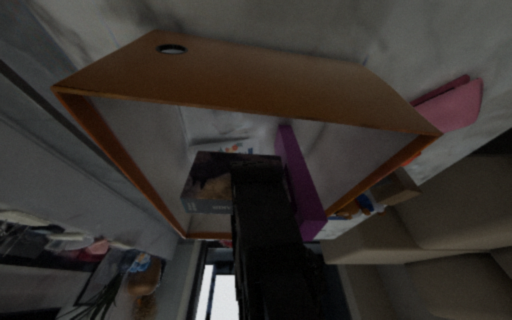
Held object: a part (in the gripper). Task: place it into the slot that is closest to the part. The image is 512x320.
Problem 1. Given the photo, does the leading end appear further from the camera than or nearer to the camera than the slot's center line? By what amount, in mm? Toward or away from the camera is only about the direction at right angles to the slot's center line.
Hard to tell from this view: somewhere between 14.0 mm nearer and 0.0 mm. A closer look or another angle would help.
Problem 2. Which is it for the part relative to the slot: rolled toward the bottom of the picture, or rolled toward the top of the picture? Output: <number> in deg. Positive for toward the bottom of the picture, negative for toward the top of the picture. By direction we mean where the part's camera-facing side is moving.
2
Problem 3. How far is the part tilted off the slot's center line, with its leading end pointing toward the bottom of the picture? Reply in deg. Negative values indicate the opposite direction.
-1
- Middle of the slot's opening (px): (287,190)
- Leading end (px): (282,182)
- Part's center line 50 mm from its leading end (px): (231,180)
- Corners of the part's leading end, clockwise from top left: (280,155), (291,201), (284,215), (276,170)
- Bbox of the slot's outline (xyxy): [281, 162, 297, 224]
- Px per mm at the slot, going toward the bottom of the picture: 1.0
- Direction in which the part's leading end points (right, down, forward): [0.99, 0.06, 0.10]
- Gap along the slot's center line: 6.4 mm
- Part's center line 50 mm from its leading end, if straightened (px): (231,179)
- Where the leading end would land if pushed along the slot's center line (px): (289,183)
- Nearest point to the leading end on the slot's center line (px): (281,190)
